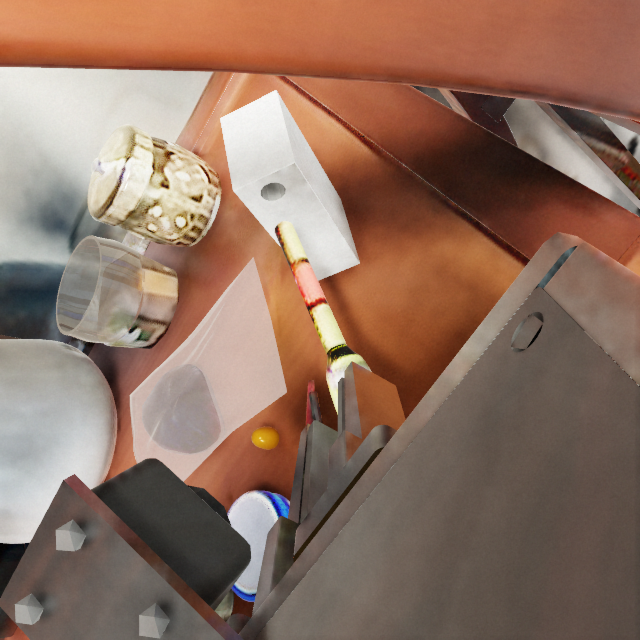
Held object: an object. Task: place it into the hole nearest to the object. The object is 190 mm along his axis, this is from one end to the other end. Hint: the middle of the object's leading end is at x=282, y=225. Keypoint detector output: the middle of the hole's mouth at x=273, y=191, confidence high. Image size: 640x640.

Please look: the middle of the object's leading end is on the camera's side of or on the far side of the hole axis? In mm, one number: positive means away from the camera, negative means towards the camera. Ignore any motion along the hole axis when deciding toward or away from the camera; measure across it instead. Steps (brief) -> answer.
Leading end at x=282, y=225, hole at x=273, y=191
Gap along the axis ≈ 13.8 mm
Pushed straight in, it lands at x=276, y=197
Its miss has a component of 6.4 px away from the camera
Scale that way ≈ 1.87 px/mm
Offset = 6.4 / 1.87 = 3.4 mm
So: +3.4
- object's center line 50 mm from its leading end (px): x=331, y=338
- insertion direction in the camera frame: [-0.21, -0.84, 0.50]
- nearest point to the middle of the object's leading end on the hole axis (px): x=279, y=219
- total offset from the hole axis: 3.4 mm
